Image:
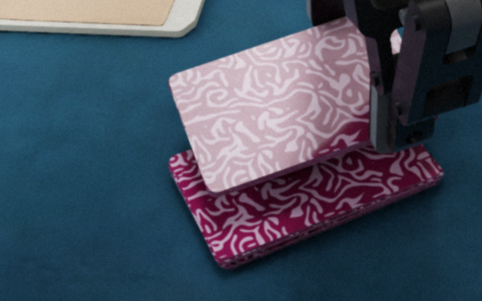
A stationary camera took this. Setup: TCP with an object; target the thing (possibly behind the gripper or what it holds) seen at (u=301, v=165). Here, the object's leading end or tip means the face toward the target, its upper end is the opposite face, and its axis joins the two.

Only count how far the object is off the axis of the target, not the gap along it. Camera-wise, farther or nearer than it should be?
Farther
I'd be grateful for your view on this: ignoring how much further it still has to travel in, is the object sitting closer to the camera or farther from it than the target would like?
farther
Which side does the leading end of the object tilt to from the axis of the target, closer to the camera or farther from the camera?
Farther
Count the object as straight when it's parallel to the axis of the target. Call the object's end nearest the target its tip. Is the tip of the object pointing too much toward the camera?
No
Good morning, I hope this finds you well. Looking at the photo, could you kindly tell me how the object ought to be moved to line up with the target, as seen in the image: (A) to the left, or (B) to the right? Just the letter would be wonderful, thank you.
A
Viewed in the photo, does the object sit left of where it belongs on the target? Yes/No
No
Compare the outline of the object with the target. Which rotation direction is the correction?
Counterclockwise
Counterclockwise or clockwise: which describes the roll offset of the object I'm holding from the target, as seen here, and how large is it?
Clockwise, 5°.
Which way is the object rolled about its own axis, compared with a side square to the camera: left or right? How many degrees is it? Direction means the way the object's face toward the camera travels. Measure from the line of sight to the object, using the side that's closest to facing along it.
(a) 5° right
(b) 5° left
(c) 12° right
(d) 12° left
c
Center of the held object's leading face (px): [301, 100]
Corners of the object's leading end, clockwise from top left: [168, 82], [383, 10], [443, 120], [210, 200]
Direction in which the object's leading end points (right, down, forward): [0.11, 0.61, 0.79]
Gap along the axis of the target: 18.6 mm
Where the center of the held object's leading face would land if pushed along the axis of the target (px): [306, 136]
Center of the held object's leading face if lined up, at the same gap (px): [296, 129]
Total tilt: 10°
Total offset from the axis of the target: 15.3 mm
